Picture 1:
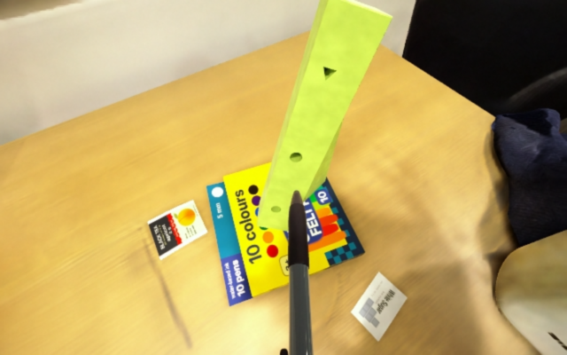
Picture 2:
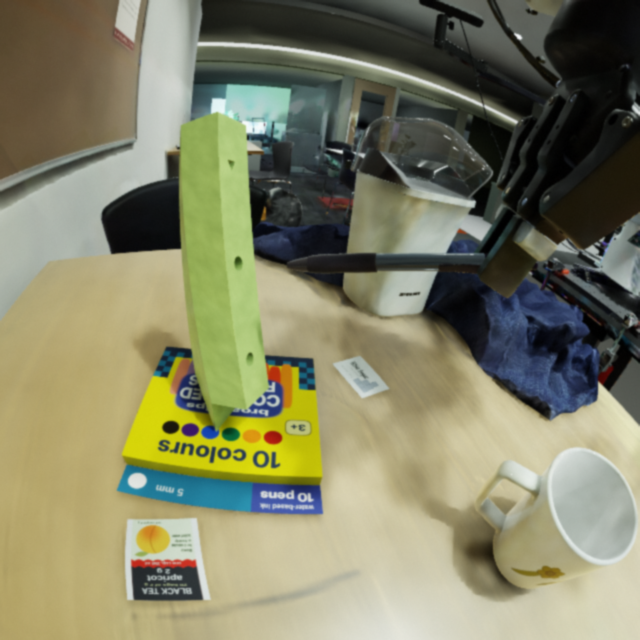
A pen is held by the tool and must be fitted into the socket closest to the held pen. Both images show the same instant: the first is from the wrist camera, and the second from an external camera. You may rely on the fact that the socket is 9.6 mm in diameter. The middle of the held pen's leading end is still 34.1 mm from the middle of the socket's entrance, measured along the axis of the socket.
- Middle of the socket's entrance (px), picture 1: (296, 157)
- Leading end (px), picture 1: (296, 192)
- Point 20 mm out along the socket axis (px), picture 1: (296, 174)
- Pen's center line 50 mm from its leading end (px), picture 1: (298, 262)
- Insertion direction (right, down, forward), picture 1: [0.02, -0.68, 0.73]
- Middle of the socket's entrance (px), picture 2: (238, 263)
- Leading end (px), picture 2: (287, 265)
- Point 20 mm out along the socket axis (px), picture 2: (265, 261)
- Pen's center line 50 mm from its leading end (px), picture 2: (371, 262)
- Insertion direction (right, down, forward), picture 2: [-0.95, -0.02, 0.32]
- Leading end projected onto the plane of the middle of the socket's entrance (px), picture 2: (239, 268)
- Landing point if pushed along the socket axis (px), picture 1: (295, 160)
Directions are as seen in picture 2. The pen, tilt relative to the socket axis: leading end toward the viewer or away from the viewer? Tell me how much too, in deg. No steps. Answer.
0°
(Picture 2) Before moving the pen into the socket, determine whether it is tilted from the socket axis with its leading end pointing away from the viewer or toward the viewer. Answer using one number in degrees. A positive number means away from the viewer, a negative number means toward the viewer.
0
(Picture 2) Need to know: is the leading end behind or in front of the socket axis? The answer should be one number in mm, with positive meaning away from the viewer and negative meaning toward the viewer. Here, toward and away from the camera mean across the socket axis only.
1
